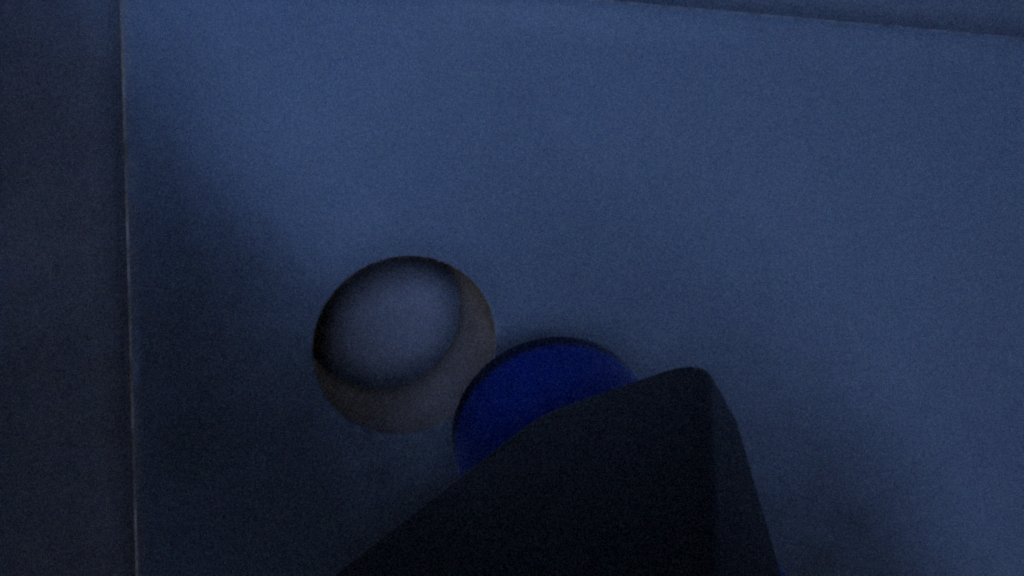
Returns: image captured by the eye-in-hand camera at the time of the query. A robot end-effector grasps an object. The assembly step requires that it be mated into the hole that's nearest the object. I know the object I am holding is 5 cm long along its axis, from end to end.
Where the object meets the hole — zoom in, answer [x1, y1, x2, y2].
[240, 20, 780, 560]
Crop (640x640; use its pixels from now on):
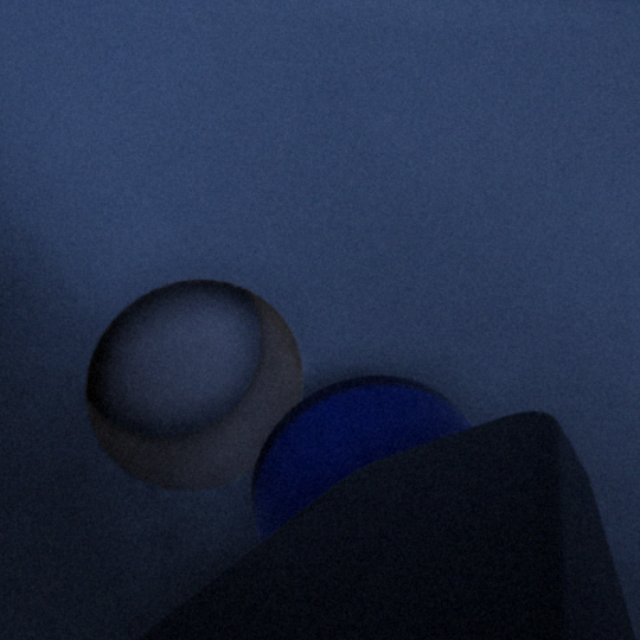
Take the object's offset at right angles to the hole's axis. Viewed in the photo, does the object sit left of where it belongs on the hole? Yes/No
No
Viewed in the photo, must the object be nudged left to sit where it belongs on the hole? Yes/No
Yes
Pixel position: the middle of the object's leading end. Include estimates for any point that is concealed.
(367, 484)
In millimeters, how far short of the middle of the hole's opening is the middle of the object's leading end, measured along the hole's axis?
14 mm
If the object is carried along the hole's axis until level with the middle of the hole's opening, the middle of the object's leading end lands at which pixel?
(308, 420)
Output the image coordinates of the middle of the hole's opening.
(198, 388)
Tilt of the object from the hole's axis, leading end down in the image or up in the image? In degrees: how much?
Up, 4 degrees
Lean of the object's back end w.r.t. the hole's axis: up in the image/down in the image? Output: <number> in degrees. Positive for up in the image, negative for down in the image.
-4
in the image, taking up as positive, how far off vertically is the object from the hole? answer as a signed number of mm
-4 mm
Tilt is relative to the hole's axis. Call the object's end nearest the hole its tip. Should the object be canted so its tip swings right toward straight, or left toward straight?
Left
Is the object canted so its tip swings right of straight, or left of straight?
Right
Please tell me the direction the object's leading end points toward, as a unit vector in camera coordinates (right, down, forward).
[-0.17, -0.30, 0.94]
